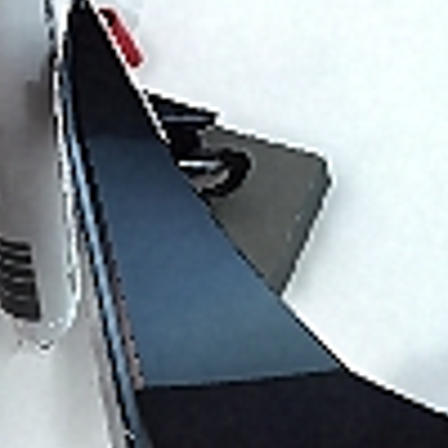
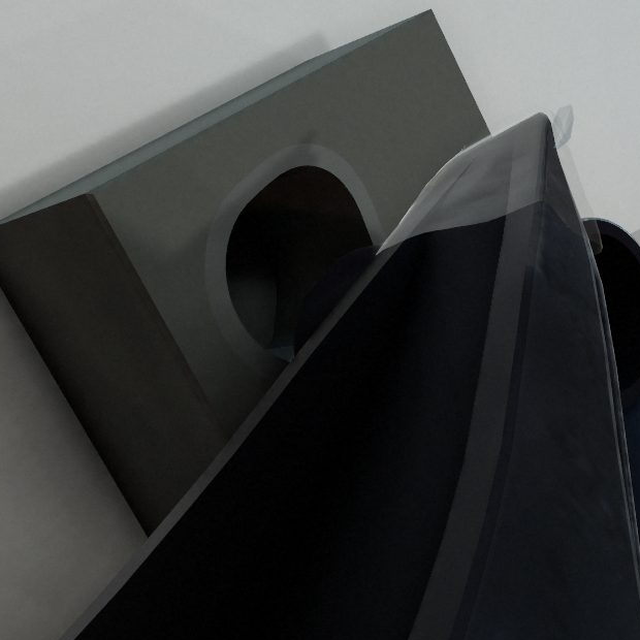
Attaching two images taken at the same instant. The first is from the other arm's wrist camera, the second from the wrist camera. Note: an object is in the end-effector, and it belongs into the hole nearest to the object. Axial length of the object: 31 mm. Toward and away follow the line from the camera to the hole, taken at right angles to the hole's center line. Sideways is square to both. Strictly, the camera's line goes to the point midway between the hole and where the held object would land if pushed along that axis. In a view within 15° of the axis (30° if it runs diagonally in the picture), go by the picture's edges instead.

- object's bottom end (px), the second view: x=358, y=337
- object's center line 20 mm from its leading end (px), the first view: x=187, y=155
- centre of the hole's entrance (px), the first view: x=223, y=171

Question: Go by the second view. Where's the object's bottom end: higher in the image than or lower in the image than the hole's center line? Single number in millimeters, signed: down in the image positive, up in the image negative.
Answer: +7.9

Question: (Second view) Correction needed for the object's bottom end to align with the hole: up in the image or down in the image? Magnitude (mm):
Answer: 7.9 mm up
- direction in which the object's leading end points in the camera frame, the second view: [-0.73, 0.18, 0.66]
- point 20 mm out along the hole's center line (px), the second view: x=445, y=232
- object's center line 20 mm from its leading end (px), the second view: x=509, y=316

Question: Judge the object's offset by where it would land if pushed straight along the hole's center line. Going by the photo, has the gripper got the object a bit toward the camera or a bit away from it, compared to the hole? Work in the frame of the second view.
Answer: A bit toward the camera, 0.9 mm.

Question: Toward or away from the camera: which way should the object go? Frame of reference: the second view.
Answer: Away from the camera
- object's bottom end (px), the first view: x=201, y=178

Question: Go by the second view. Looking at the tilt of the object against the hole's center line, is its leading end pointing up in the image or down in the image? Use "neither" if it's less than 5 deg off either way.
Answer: neither
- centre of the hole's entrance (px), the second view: x=309, y=263
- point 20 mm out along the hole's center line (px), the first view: x=211, y=148
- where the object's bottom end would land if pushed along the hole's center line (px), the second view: x=315, y=343
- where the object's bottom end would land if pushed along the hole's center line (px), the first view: x=206, y=185

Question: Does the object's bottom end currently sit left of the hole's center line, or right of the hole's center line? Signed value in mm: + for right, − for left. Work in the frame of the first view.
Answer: -7.8

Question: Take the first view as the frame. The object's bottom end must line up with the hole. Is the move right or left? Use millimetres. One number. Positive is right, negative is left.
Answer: +7.8
